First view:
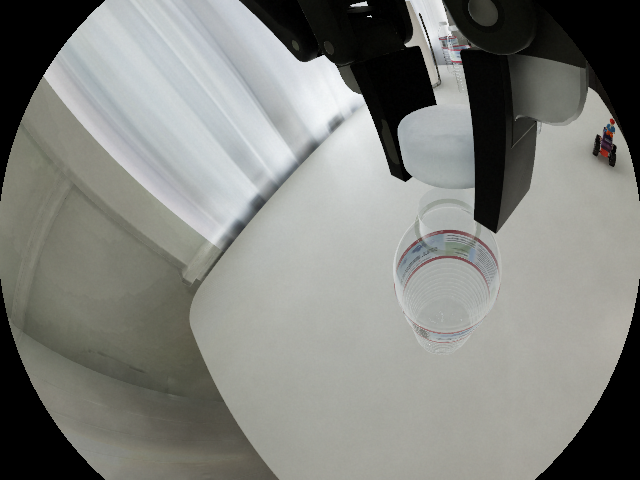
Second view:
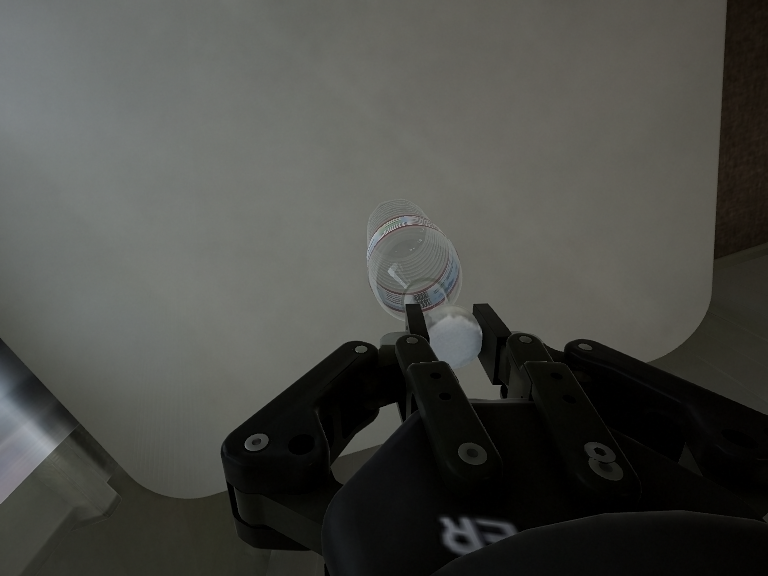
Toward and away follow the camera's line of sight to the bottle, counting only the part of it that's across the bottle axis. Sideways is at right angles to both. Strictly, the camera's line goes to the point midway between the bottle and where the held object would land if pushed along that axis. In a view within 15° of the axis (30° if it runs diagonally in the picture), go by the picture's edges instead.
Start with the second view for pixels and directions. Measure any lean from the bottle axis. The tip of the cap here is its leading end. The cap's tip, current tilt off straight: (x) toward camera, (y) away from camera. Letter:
y
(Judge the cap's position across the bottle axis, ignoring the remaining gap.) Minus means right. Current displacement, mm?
-4 mm
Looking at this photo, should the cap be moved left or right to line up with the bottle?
It should be moved left.
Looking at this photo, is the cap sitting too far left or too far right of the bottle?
It's sitting too far right.
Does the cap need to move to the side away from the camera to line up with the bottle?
No
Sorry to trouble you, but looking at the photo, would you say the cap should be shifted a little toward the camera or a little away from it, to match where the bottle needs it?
toward
